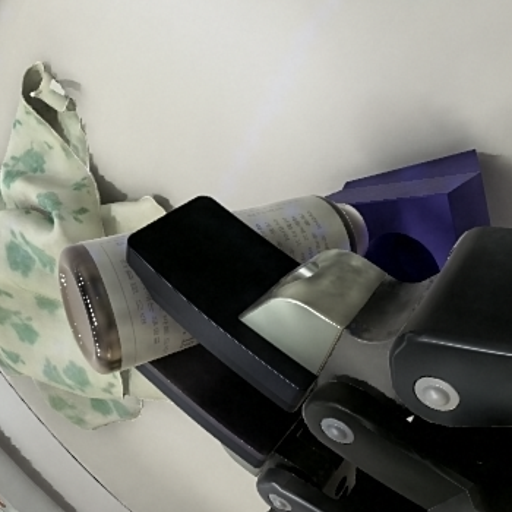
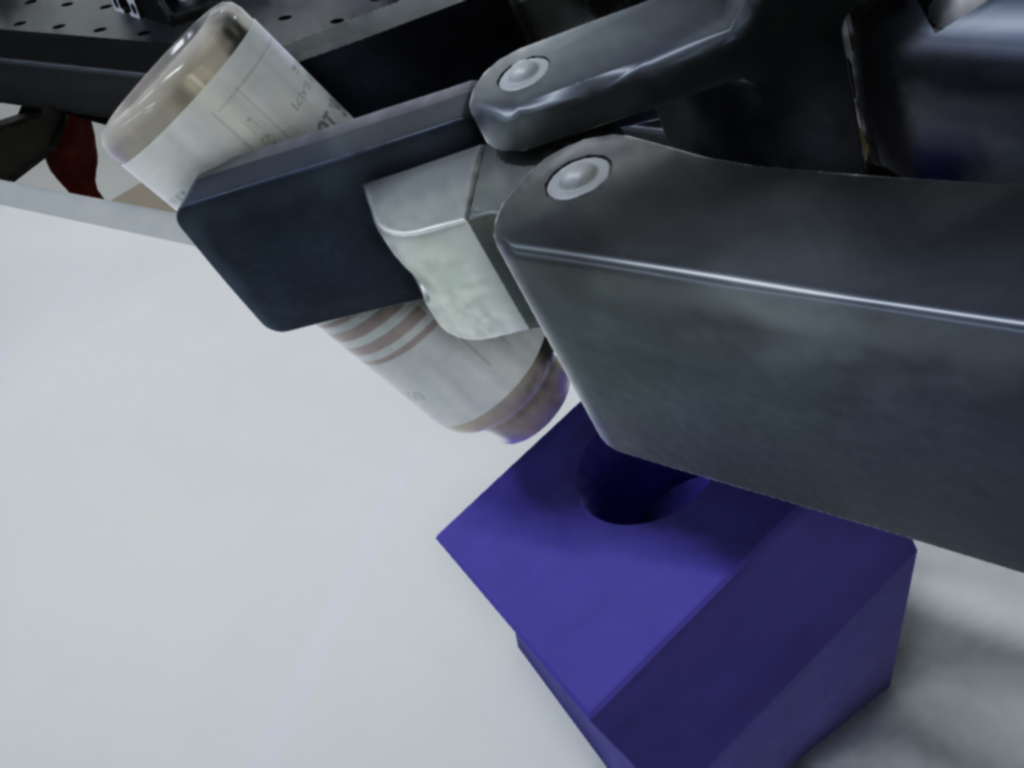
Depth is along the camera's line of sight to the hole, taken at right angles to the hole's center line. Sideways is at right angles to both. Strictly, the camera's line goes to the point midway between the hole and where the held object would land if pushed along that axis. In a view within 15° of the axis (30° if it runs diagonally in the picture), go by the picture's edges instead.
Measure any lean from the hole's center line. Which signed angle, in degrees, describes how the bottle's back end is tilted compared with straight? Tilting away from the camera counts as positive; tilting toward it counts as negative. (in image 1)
+6°

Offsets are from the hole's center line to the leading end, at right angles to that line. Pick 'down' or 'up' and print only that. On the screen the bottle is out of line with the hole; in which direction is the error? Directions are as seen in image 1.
up

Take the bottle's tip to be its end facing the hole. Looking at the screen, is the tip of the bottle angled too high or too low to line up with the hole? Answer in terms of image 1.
Too low

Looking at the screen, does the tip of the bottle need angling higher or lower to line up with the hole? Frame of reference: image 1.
Higher
